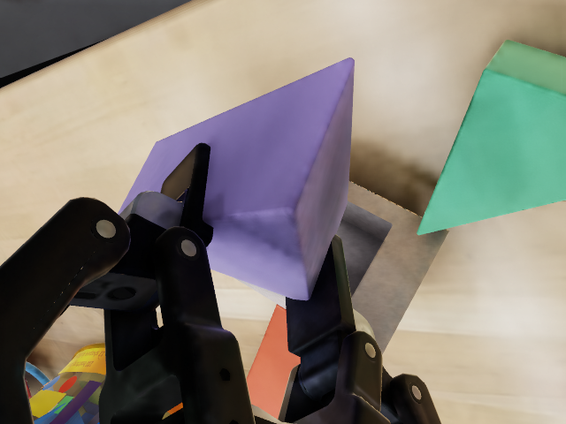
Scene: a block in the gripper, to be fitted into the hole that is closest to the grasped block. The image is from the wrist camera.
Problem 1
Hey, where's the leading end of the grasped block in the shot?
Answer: [227, 217]
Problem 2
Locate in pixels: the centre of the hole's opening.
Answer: [296, 220]
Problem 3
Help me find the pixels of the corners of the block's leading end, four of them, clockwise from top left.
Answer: [157, 142], [348, 202], [309, 306], [108, 232]
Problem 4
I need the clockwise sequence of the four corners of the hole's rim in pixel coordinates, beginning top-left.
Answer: [249, 150], [393, 224], [349, 301], [202, 216]
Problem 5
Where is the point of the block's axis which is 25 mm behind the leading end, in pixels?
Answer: [211, 186]
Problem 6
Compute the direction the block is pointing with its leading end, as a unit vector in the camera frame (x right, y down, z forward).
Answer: [0.09, 0.39, 0.92]
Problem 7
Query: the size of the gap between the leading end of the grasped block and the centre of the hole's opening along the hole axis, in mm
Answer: 51.0
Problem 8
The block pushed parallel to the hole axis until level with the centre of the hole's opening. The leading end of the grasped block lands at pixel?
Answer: [249, 261]
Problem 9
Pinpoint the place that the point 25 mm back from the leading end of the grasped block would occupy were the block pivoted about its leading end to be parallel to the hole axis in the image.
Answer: [211, 186]
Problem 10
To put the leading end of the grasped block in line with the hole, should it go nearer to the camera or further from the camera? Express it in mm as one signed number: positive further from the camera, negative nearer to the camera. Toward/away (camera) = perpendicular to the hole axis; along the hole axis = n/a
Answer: 11.2
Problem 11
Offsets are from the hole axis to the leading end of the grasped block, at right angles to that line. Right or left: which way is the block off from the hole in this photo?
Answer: It's off to the left.
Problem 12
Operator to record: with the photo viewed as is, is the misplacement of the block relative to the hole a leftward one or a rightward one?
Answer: Leftward
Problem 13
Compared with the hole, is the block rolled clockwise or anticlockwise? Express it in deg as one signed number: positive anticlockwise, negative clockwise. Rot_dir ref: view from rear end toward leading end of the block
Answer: 10.7
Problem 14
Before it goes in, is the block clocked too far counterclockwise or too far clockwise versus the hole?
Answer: counterclockwise
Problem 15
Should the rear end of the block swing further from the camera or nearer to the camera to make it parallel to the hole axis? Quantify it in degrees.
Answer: 0.6° nearer
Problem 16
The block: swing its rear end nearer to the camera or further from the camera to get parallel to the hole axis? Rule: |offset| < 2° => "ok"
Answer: ok
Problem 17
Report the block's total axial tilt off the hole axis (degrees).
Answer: 0.6
